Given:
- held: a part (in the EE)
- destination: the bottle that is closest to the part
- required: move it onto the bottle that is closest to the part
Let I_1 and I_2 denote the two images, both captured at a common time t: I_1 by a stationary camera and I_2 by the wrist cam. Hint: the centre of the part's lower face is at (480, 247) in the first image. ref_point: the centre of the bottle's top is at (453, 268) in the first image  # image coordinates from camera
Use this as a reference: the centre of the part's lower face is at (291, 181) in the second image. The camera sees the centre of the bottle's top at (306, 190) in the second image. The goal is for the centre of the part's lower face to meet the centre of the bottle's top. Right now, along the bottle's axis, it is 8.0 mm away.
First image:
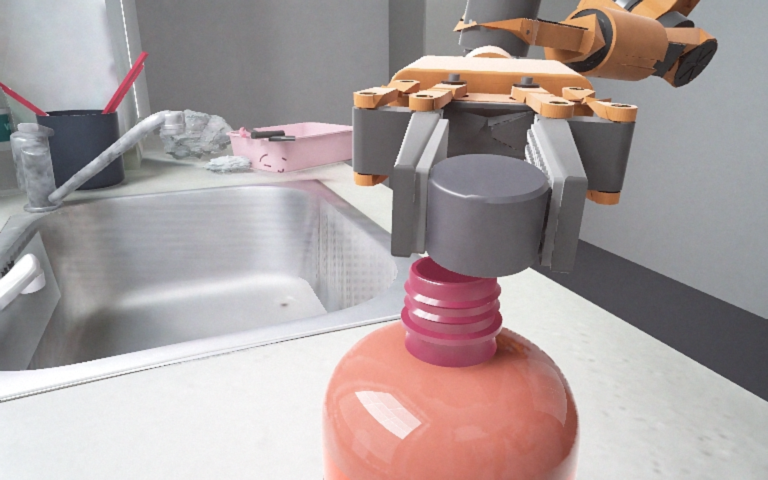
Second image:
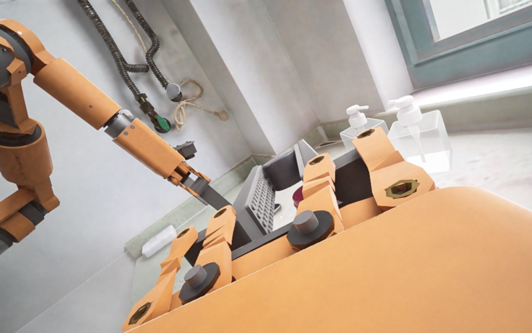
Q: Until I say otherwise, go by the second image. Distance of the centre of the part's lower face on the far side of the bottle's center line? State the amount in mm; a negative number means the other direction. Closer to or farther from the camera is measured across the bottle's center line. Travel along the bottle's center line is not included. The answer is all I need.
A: 6.8

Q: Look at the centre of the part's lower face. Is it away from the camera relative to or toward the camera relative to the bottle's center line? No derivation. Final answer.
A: away

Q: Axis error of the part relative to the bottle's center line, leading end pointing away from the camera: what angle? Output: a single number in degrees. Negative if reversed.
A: -11

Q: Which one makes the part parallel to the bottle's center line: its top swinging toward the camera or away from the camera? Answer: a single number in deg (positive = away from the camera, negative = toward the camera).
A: -11

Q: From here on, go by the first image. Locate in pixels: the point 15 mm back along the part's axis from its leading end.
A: (486, 188)

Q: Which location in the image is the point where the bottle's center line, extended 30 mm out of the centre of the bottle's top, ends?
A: (457, 148)

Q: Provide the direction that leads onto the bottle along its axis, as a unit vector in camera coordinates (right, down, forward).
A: [0.01, 0.95, 0.32]

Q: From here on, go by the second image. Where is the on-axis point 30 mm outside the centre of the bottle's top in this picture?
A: (285, 151)

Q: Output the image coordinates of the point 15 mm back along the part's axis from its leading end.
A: (280, 161)

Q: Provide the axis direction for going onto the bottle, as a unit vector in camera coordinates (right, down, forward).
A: [0.49, 0.83, 0.28]

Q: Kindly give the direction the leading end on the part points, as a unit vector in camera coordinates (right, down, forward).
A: [0.50, 0.86, 0.10]

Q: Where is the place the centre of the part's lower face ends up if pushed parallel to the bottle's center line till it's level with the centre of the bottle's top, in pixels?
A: (297, 190)

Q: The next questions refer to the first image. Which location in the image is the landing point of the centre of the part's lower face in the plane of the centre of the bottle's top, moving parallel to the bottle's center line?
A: (478, 279)

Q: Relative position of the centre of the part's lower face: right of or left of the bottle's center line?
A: right

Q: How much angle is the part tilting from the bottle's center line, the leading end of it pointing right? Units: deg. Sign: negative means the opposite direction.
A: -2
